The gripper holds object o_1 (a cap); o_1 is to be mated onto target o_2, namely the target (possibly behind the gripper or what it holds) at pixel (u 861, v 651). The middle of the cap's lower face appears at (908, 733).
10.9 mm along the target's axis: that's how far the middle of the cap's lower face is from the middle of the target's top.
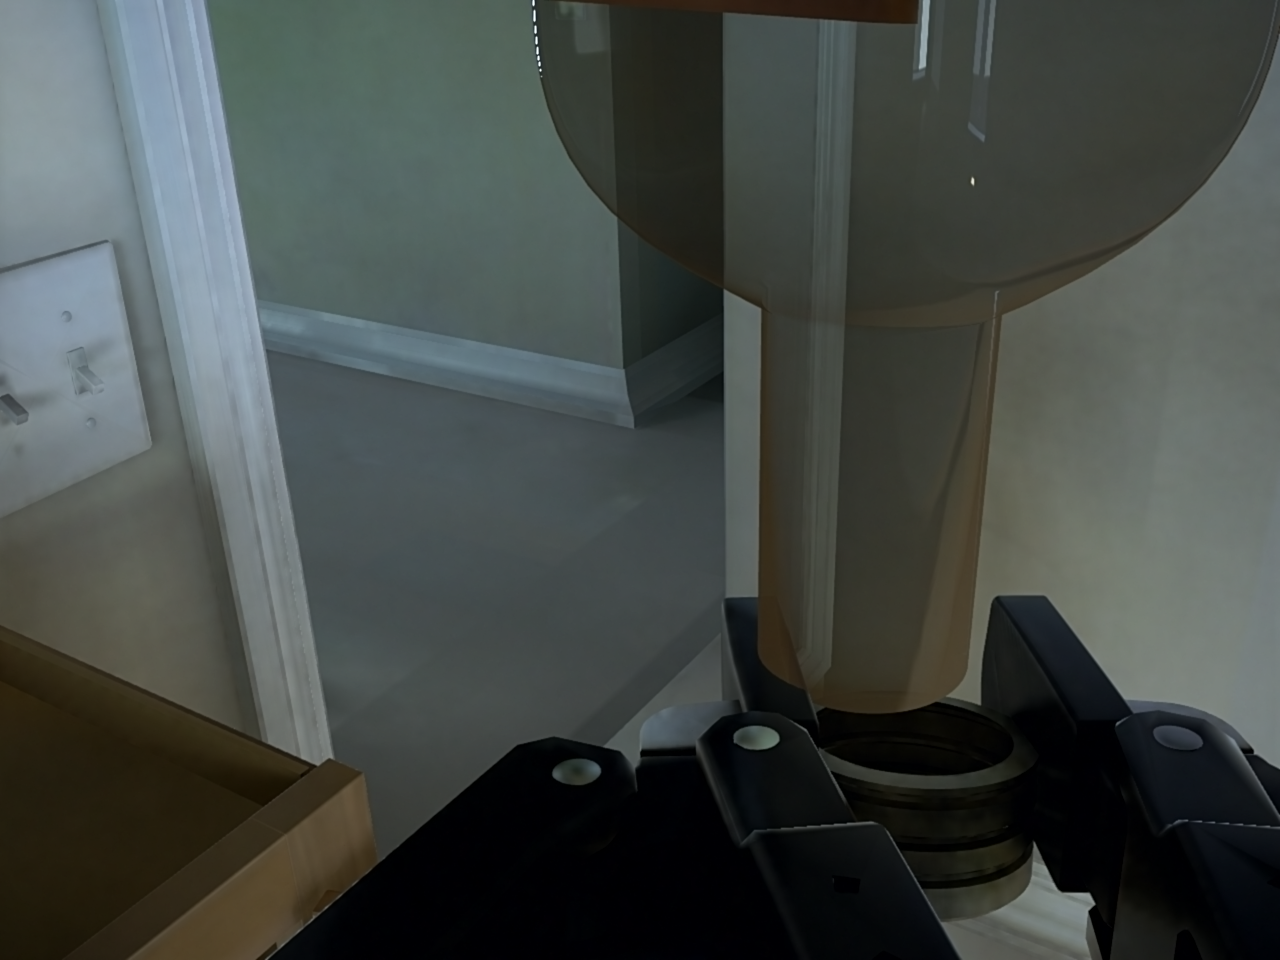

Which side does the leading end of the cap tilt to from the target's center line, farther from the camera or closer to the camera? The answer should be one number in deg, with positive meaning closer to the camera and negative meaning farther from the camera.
-15
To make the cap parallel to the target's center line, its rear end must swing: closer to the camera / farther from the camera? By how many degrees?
farther, 15°
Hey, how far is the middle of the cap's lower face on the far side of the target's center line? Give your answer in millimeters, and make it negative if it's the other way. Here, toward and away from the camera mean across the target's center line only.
-0.5
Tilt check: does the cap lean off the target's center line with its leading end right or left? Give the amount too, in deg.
left, 1°
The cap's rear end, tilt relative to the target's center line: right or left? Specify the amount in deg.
right, 1°
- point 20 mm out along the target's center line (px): (854, 784)
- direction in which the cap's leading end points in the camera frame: [0.00, -0.98, -0.19]
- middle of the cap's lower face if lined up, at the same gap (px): (857, 725)
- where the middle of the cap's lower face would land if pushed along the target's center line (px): (914, 658)
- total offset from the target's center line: 6.2 mm
